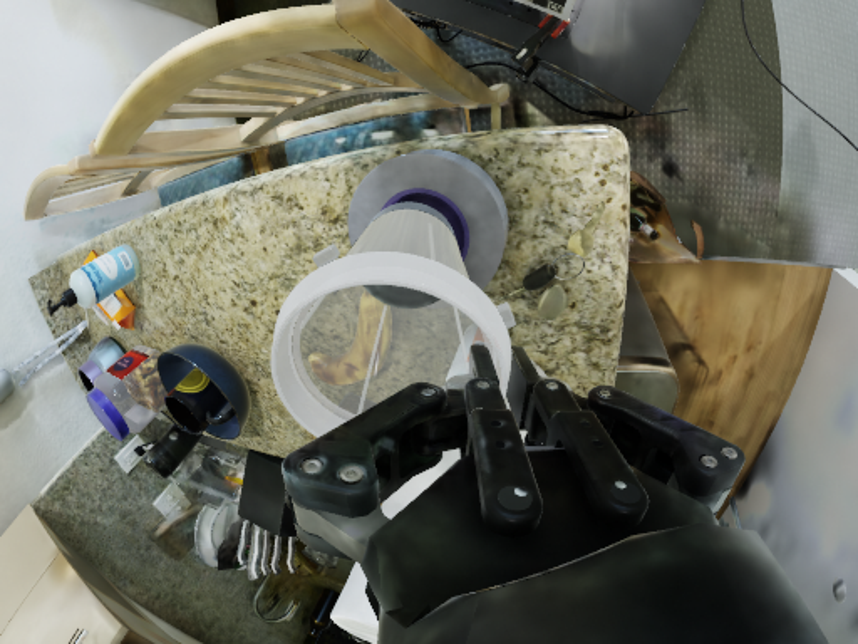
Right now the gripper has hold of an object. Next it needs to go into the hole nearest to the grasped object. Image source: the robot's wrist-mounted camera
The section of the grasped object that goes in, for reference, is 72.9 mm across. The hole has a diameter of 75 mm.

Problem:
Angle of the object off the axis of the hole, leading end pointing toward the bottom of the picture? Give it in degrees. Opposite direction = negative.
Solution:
-1

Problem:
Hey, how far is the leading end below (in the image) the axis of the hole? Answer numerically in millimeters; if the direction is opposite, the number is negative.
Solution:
-3.5

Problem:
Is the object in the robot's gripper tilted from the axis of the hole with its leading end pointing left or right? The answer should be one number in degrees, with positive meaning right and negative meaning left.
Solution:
-16

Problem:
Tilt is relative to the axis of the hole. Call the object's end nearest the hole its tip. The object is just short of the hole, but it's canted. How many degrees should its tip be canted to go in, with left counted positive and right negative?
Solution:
-16°
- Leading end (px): [409, 246]
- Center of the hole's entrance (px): [421, 235]
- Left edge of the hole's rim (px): [380, 232]
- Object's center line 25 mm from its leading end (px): [407, 258]
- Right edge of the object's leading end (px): [456, 246]
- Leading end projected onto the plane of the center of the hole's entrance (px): [423, 232]
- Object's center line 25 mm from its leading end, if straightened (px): [398, 258]
